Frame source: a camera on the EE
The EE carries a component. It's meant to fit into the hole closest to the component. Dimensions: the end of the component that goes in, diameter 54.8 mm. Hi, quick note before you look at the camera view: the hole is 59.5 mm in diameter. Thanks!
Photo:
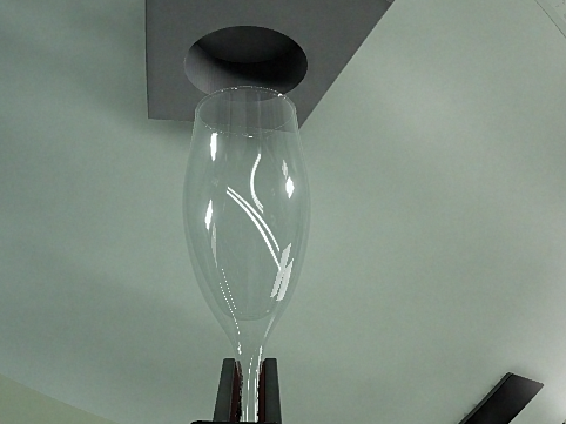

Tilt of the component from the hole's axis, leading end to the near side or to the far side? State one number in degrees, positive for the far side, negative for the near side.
-3
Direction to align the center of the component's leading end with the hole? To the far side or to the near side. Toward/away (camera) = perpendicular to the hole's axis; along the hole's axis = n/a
near side
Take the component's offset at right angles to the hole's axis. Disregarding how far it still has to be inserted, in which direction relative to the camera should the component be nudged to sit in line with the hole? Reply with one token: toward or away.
toward
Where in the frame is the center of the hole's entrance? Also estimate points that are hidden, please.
[245, 68]
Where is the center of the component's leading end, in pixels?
[245, 112]
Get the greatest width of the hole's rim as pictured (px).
123
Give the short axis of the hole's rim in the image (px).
76
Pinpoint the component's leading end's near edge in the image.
[245, 85]
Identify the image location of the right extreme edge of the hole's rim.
[307, 70]
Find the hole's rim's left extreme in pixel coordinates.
[184, 69]
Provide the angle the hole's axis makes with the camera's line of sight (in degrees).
51
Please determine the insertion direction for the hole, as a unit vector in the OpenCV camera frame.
[-0.01, -0.97, 0.23]
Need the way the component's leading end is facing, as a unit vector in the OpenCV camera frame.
[-0.01, -0.98, 0.18]
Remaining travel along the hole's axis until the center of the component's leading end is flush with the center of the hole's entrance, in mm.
17.8 mm
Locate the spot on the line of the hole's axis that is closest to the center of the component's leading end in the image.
[245, 98]
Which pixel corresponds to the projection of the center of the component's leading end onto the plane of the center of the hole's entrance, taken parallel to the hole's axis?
[245, 83]
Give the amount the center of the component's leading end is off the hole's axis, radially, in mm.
12.7
